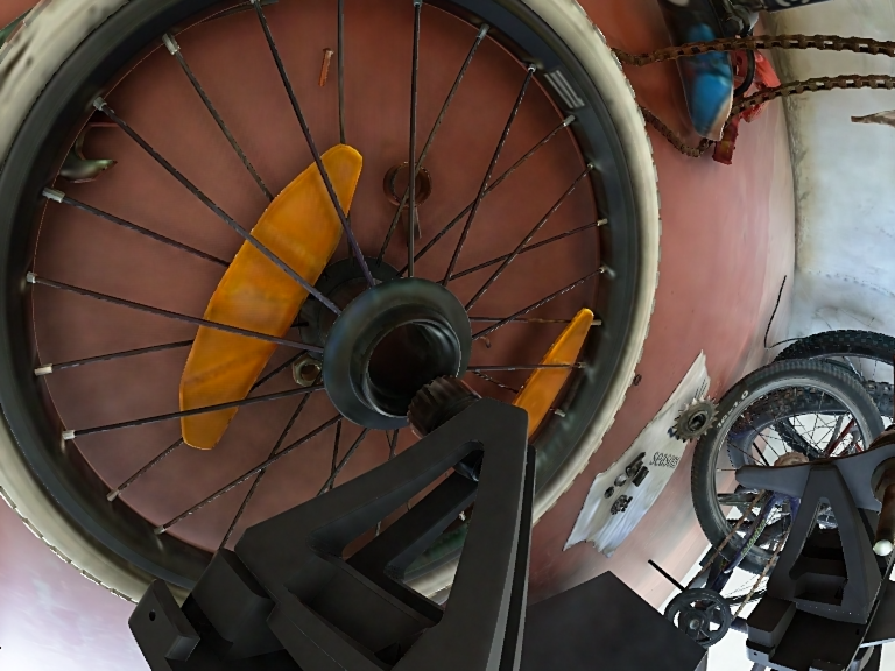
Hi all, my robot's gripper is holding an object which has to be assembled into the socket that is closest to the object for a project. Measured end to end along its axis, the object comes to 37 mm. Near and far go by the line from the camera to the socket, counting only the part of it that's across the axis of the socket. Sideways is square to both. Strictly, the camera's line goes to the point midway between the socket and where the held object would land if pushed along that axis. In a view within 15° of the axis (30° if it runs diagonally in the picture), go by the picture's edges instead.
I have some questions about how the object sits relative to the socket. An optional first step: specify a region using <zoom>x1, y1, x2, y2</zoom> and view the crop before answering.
<zoom>290, 250, 490, 450</zoom>
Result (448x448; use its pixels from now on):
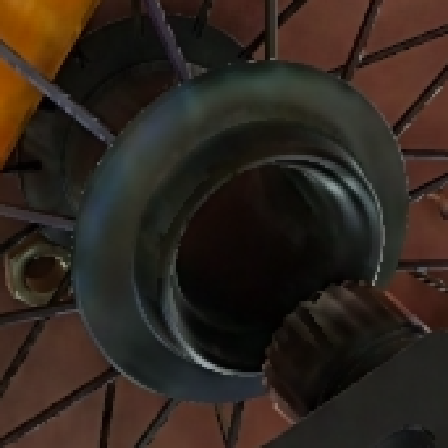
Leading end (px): (322, 341)
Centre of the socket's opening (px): (278, 267)
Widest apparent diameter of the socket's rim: 226 px
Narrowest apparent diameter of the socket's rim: 183 px
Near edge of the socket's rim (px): (207, 198)
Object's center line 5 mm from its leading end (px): (342, 360)
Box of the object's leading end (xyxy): [257, 276, 382, 402]
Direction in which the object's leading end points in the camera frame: [-0.60, -0.45, 0.66]
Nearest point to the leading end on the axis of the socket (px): (303, 290)
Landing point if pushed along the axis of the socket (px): (297, 317)
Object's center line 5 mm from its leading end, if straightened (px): (338, 357)

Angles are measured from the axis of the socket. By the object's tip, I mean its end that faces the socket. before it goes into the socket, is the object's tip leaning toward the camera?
yes

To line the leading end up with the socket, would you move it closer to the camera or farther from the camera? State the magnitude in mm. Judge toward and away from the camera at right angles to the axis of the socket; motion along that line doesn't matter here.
9.3 mm closer

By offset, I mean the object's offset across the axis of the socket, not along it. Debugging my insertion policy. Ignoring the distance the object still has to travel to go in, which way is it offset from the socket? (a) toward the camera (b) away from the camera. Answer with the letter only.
b
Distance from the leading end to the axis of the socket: 9.9 mm
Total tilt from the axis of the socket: 11°
